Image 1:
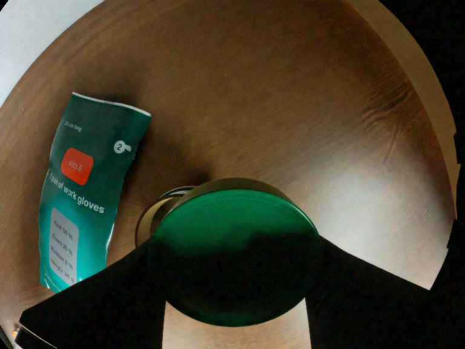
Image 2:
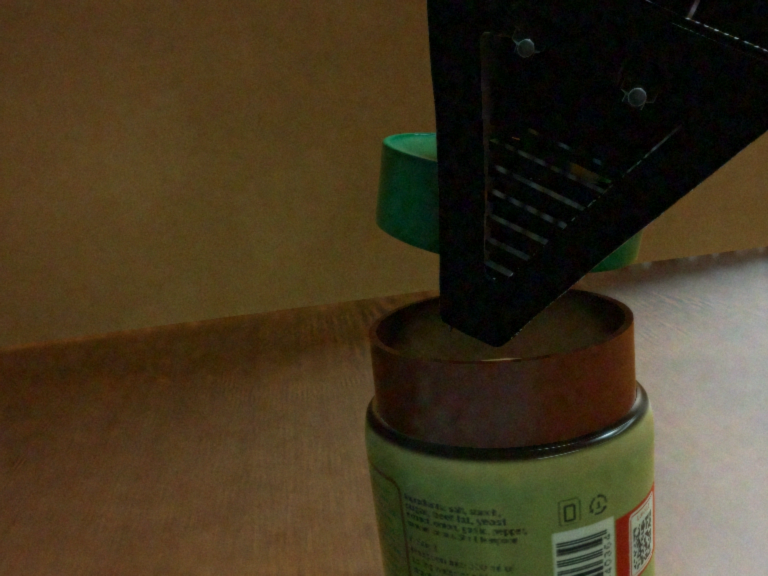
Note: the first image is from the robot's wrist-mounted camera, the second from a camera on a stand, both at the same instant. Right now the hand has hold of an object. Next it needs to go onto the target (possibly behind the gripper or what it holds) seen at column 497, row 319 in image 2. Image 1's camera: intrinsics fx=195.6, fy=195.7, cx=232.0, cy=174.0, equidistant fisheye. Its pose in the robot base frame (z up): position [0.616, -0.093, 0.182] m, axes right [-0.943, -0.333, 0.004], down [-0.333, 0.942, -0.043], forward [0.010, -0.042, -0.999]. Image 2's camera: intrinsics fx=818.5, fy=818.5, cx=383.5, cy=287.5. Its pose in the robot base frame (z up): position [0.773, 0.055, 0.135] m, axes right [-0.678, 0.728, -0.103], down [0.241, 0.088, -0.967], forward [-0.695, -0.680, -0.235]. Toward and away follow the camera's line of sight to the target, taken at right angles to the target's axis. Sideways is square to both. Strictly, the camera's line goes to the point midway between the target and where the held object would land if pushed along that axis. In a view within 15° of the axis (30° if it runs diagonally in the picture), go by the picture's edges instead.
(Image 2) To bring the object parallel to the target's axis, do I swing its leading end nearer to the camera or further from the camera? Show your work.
If it were straight, the object would be seen about 79° from end-on
It's seen about 77° from end-on
Its back end leans 79 - 77 = 2° nearer to the camera, so its leading end points further from the camera
Answer: Nearer
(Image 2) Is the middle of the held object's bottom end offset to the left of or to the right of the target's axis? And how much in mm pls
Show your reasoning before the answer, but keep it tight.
Leading end at [504, 233], target at [497, 319]
Gap along the axis ≈ 14.5 mm
Pushed straight on, it lands at [507, 288]
Its miss has a component of 12.3 px to the right
Scale that way ≈ 4.16 px/mm
Offset = 12.3 / 4.16 = 3.0 mm
Answer: Right, 3.0 mm
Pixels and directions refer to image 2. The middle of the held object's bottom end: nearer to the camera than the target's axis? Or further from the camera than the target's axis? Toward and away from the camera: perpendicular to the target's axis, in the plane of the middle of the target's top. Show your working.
Image 2: leading end at [504, 233], target at [497, 319]
Image 1: leading end at [234, 248], target at [183, 247]
Let g be the gap along the axis, d the offset away from image 2's camera, and s the offset to the right in image 2
s ≈ 2.9 mm
In image 2 it looks 21.8 mm out along the axis: 0.96 g + 0.28 d = 21.8
In image 1 it looks -13.1 mm out along the axis: 0.4 g - 0.73 d + 0.55 s = -13.1
Solving: g = 14.5 mm, d = 28.1 mm
Answer: Further
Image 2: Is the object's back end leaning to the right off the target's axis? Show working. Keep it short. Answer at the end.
Leading end at [504, 233]
10 mm back along its center line: [510, 194]
If it were straight, that would be at [501, 194]
The difference has a component of 8.8 px to the right
At about 4.02 px/mm, that's 8.8 / 4.02 = 2.2 mm
Its back end leans asin(2.2 / 10) = 13° that way, so its leading end points to the left
Answer: Yes
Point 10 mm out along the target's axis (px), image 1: [178, 253]
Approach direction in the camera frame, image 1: [0.00, 0.04, 1.00]
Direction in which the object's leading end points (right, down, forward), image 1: [-0.02, -0.18, 0.98]
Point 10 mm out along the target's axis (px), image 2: [494, 276]
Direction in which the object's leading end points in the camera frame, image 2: [-0.11, 0.95, 0.31]
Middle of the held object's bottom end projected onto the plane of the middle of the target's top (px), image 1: [234, 239]
